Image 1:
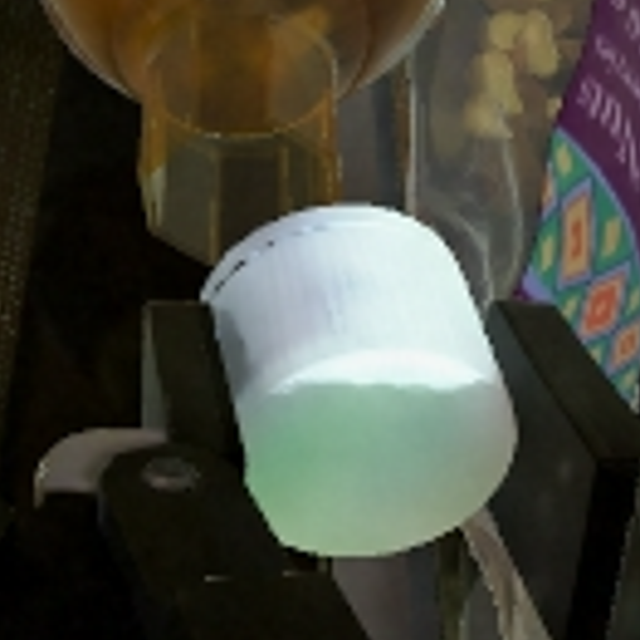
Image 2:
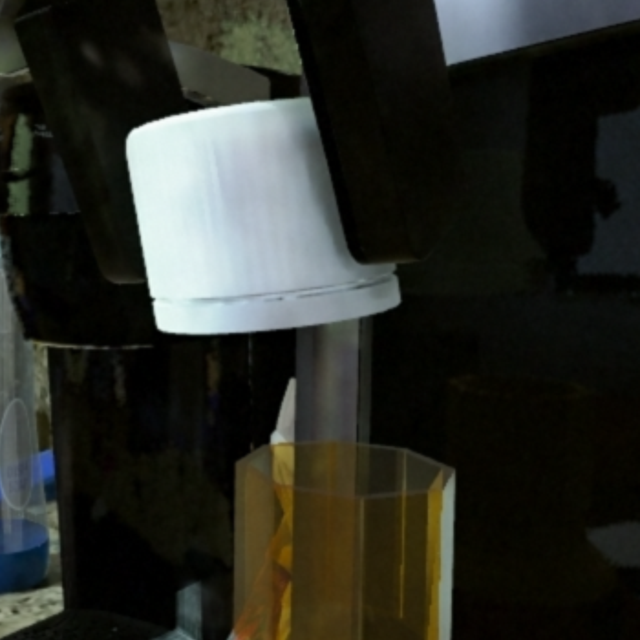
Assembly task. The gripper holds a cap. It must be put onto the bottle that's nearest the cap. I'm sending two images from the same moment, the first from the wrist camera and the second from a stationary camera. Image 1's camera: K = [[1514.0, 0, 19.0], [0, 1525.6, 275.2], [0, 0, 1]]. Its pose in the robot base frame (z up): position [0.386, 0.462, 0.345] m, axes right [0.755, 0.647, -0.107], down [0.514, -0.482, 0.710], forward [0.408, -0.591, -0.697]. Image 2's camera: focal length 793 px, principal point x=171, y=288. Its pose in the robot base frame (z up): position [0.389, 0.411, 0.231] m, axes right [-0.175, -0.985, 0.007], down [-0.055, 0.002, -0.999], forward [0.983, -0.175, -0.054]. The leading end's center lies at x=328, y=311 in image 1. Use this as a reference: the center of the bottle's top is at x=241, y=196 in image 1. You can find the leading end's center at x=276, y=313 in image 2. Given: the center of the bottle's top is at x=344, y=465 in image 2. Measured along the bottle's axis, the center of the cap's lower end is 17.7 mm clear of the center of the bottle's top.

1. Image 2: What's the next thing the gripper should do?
Swing the cap's rear end 7° to the right and 3° further from the camera, pivoting on its leading end. Shift the cap 9 mm to the right and 5 mm nearer to the camera. Then guide it straight on.
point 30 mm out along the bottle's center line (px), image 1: x=239, y=382
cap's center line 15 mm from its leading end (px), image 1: x=346, y=403
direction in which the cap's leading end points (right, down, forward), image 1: [0.03, -0.64, 0.77]
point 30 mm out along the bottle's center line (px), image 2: x=349, y=215
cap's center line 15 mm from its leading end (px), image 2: x=263, y=195
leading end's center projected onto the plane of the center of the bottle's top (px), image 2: x=274, y=450
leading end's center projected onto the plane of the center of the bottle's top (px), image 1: x=323, y=206
